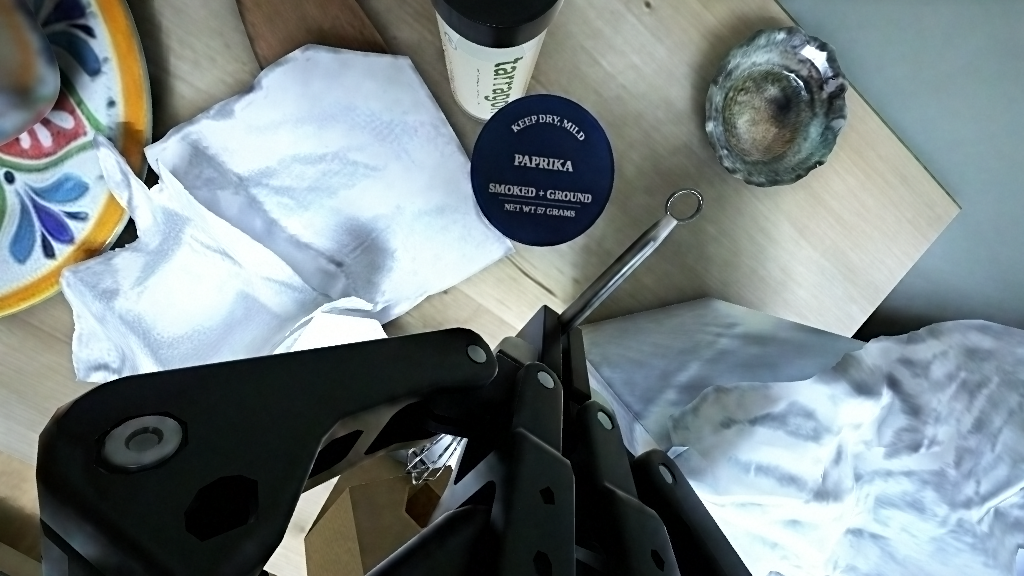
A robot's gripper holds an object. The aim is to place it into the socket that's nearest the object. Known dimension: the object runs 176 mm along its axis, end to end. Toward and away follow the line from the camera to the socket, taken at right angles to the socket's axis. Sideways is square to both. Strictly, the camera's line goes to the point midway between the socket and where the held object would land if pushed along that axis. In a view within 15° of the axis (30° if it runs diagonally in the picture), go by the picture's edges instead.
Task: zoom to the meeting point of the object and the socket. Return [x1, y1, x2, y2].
[310, 390, 490, 570]
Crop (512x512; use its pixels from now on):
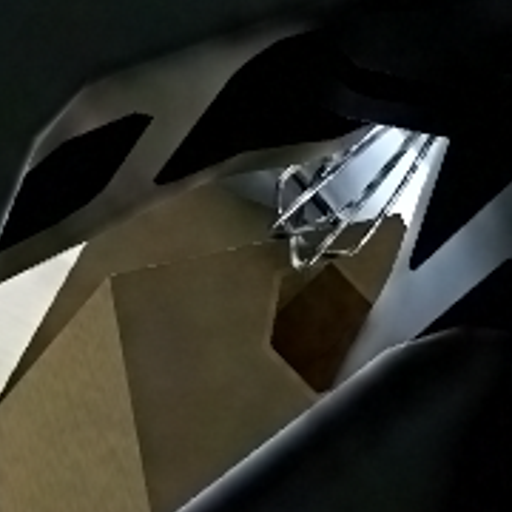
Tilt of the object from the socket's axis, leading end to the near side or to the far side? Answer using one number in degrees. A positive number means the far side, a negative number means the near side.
9
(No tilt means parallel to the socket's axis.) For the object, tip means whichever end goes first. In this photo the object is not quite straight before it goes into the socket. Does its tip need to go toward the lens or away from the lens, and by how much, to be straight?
Toward the lens, 9°
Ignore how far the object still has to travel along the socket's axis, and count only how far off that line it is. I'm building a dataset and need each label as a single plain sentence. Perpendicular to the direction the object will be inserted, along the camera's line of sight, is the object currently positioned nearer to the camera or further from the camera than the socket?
It is positioned further from the camera.
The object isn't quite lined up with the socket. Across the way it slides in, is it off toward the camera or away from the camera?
away
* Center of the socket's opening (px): (325, 325)
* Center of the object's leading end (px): (292, 238)
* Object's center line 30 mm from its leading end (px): (373, 158)
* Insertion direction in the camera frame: [-0.62, 0.73, 0.29]
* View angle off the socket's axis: 40°
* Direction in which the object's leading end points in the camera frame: [-0.58, 0.69, 0.44]
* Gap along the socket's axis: 4.7 mm
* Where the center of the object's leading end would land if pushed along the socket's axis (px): (278, 253)
